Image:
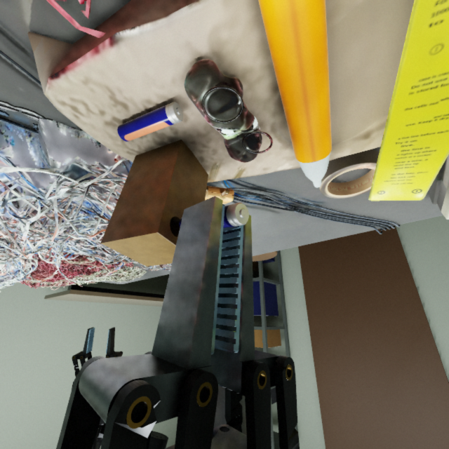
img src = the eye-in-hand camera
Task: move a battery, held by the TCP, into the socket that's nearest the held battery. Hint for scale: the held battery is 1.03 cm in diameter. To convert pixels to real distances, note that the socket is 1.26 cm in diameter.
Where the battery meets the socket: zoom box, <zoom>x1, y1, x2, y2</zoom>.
<zoom>140, 180, 240, 280</zoom>
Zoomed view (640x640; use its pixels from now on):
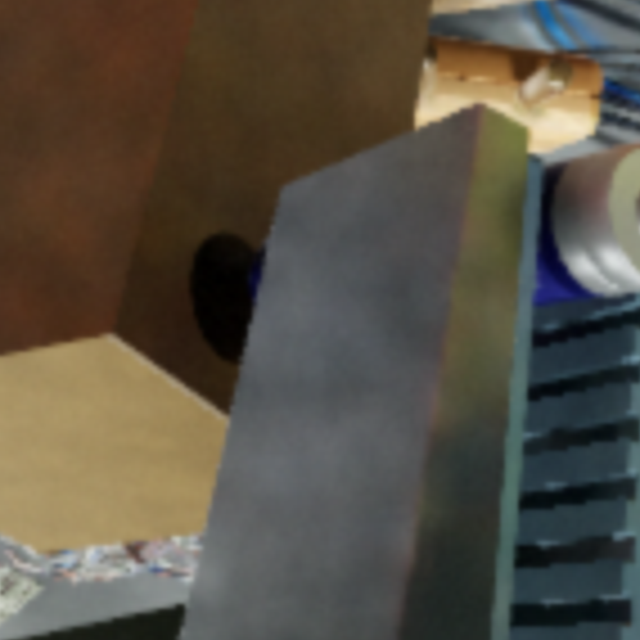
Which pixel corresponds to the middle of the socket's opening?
(233, 298)
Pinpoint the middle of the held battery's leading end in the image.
(294, 285)
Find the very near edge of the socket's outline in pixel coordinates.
(192, 306)
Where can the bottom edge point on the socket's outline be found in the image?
(247, 365)
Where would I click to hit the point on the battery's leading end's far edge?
(339, 277)
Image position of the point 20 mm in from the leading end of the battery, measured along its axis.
(436, 257)
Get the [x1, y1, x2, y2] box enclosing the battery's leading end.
[246, 230, 340, 341]
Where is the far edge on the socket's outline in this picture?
(271, 291)
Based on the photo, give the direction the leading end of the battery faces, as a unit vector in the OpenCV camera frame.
[-0.70, 0.12, 0.71]
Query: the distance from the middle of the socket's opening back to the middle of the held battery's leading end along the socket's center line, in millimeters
6
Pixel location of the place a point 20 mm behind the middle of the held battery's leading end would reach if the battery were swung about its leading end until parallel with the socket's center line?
(489, 247)
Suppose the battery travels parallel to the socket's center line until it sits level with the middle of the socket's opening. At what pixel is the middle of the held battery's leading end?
(237, 297)
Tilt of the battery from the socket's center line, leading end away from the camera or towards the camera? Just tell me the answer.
away
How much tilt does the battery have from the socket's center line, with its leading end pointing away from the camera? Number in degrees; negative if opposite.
22
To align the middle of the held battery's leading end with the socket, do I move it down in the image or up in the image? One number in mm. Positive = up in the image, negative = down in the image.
0
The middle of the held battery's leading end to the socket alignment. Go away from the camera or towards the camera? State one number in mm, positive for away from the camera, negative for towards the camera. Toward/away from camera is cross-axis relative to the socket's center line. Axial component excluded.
-1
